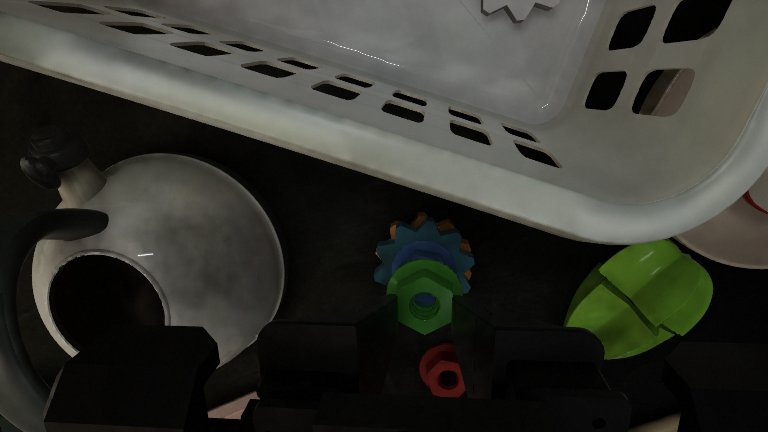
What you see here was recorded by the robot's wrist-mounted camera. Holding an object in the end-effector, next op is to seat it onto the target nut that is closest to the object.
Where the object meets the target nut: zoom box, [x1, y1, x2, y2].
[370, 230, 500, 360]
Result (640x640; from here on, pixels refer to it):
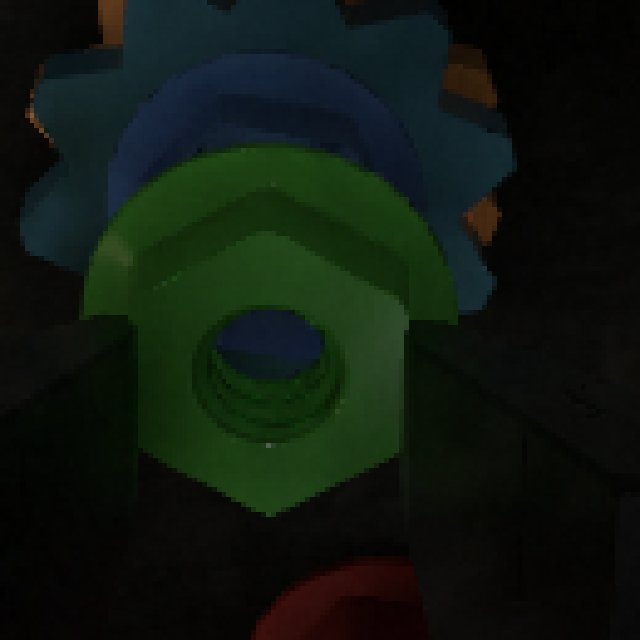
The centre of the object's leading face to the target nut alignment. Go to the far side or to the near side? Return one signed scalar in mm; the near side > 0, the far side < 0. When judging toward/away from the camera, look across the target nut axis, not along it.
-2.9
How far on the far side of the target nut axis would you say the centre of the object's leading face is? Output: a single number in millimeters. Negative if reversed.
-2.9
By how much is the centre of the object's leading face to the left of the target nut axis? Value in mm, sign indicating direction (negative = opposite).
-0.2
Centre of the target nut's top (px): [265, 246]
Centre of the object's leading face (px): [268, 313]
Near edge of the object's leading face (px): [265, 138]
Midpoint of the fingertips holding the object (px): [286, 357]
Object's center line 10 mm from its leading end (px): [267, 364]
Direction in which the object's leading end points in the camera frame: [0.09, -0.27, 0.96]
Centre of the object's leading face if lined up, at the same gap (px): [266, 342]
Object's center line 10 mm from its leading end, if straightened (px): [269, 362]
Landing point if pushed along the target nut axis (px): [266, 219]
